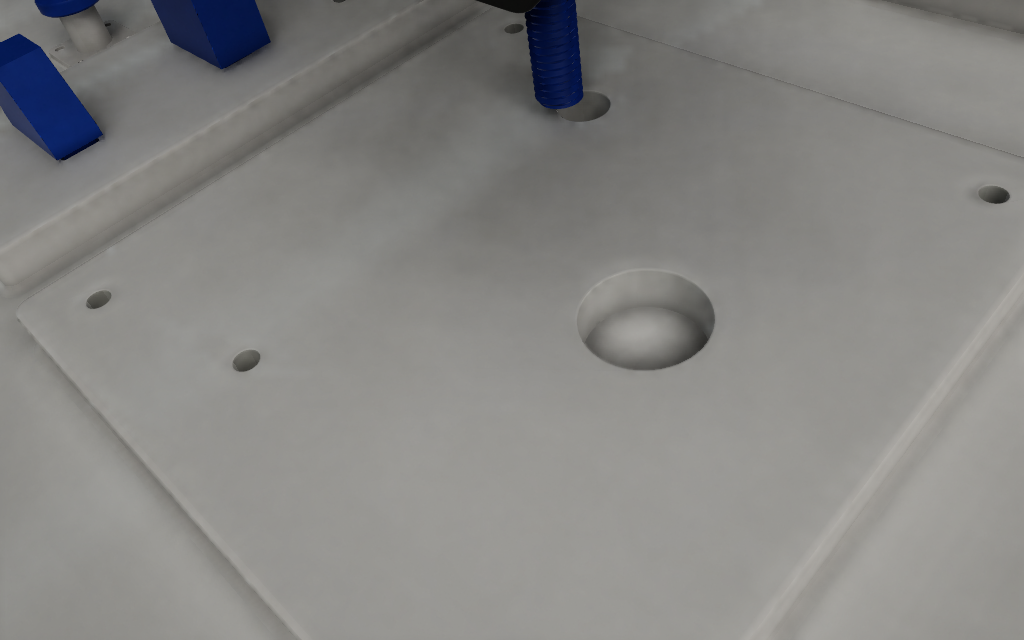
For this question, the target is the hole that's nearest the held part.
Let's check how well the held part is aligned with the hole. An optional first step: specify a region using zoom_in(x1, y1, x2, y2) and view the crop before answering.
zoom_in(450, 0, 660, 210)
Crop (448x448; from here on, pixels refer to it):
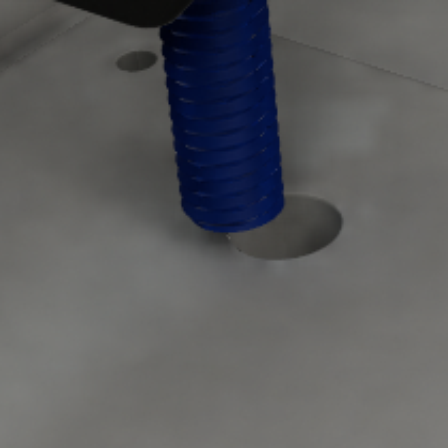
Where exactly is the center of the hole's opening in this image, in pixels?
x=284, y=224
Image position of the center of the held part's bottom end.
x=233, y=205
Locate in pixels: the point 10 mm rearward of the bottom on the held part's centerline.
x=220, y=87
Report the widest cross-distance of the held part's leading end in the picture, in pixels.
103
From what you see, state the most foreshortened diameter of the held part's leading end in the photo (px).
56
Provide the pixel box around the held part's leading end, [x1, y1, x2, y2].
[182, 177, 284, 234]
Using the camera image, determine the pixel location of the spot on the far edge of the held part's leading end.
x=230, y=177
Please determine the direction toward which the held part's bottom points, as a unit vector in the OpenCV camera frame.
[0.13, 0.68, 0.72]
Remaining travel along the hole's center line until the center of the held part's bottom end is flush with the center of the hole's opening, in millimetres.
2 mm
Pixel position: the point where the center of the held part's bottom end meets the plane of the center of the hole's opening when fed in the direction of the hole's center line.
x=235, y=230
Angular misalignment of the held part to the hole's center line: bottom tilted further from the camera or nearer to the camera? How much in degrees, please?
0.4° nearer
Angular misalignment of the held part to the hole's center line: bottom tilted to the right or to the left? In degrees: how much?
0.4° left
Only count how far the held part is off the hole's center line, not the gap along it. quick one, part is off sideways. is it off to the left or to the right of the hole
to the left
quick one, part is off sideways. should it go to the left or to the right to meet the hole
to the right
